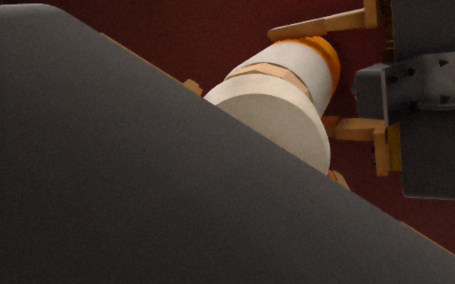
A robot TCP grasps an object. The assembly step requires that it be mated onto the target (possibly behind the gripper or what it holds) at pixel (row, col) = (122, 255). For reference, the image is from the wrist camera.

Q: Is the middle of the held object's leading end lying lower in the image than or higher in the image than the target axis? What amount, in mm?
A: higher, 3.9 mm

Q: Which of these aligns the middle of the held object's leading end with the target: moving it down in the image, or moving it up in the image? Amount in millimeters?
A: down, 3.9 mm

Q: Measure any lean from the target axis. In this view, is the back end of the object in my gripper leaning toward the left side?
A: No

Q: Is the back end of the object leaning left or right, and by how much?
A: Right, 15°

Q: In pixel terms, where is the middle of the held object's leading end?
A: [255, 139]

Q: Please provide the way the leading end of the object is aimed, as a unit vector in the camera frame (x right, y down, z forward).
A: [0.06, -0.33, 0.94]

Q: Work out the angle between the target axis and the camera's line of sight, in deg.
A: 23 degrees

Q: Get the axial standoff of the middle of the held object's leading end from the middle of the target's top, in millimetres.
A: 33.6 mm

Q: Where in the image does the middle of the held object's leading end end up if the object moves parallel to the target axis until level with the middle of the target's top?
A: [275, 115]

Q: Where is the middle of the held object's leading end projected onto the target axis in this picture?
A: [232, 146]
